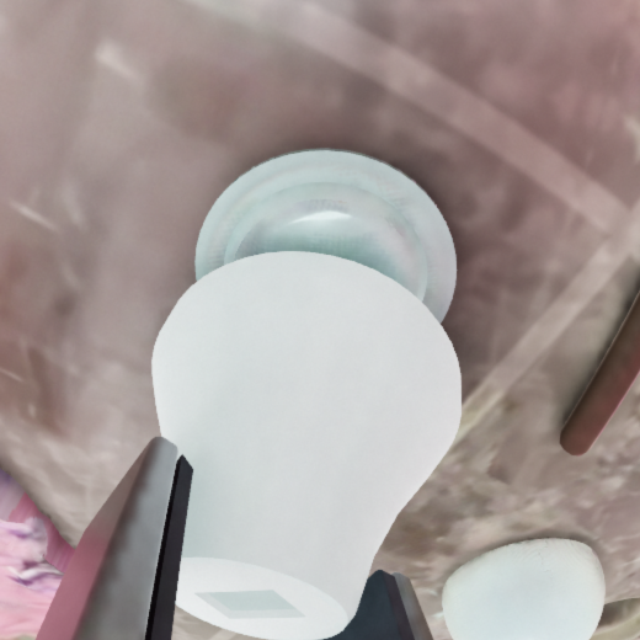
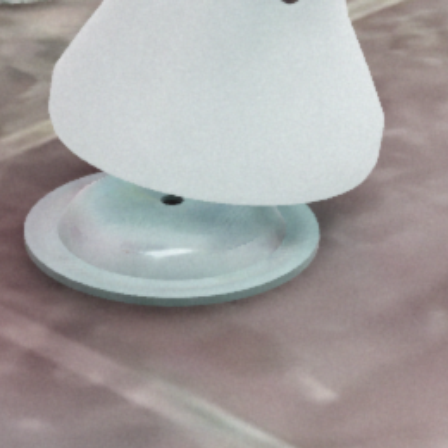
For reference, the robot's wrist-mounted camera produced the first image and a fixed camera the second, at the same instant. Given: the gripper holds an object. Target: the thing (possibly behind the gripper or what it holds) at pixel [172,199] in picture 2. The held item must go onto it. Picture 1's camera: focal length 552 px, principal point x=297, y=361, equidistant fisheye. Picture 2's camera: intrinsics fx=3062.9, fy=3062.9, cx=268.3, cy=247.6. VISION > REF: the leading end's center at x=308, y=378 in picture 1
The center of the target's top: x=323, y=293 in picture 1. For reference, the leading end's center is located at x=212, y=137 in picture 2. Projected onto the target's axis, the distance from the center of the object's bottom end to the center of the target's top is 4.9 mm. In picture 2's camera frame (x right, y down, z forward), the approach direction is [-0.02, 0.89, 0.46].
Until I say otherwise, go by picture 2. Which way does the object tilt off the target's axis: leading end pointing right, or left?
left
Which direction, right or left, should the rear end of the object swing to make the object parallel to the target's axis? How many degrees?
left, 7°
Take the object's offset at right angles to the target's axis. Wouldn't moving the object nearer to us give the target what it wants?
Yes
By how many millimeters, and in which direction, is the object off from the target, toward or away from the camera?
15 mm away from the camera
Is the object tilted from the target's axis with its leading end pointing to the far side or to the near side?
near side
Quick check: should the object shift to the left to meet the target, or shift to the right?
It should shift to the left.
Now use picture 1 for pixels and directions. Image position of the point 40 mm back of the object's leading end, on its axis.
x=260, y=563
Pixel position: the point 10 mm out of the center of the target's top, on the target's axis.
x=321, y=323
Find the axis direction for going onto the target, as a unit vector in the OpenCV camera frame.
[0.08, -0.61, 0.79]
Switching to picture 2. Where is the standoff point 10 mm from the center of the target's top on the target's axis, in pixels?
x=172, y=146
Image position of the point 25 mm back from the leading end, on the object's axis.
x=233, y=3
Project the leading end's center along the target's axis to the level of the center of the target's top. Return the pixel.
x=212, y=162
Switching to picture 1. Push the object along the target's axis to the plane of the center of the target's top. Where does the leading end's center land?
x=310, y=363
